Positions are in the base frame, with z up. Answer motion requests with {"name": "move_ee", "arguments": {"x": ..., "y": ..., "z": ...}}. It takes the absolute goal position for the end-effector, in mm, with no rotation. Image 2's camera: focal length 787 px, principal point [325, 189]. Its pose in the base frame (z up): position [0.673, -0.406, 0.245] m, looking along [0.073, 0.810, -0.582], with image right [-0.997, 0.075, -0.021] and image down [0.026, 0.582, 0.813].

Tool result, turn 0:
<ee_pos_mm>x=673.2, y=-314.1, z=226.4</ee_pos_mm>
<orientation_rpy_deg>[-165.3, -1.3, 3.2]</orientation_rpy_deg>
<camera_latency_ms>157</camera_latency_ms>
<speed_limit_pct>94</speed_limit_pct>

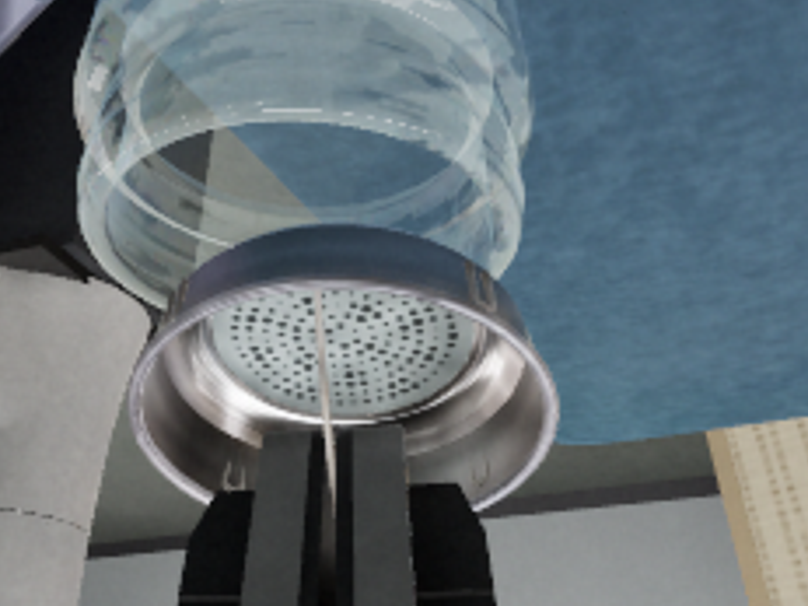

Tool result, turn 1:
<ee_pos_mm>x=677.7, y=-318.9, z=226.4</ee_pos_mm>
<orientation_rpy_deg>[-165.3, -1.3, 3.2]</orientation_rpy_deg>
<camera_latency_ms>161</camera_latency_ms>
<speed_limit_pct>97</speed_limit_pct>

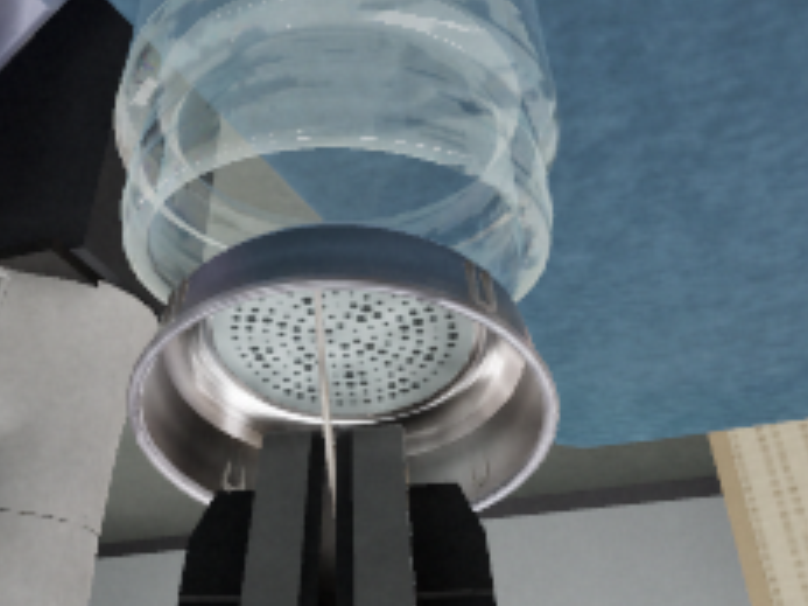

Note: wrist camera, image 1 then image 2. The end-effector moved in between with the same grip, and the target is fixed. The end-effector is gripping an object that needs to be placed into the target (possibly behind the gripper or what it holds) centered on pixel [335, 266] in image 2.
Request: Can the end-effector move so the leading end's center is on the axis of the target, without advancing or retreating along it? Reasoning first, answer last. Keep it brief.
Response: Now at x=677.7, y=-318.9, z=226.4
Move by x=1.0, y=-2.5, z=0.0
x: 677.7 + 1.0 = 678.7
y: -318.9 - 2.5 = -321.4
z: 226.4 + 0.0 = 226.4
So: {"name": "move_ee", "arguments": {"x": 678.7, "y": -321.4, "z": 226.4}}
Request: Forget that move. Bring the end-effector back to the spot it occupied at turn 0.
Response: {"name": "move_ee", "arguments": {"x": 673.2, "y": -314.1, "z": 226.4}}
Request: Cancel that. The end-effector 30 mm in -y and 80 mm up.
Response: {"name": "move_ee", "arguments": {"x": 677.7, "y": -348.9, "z": 306.4}}
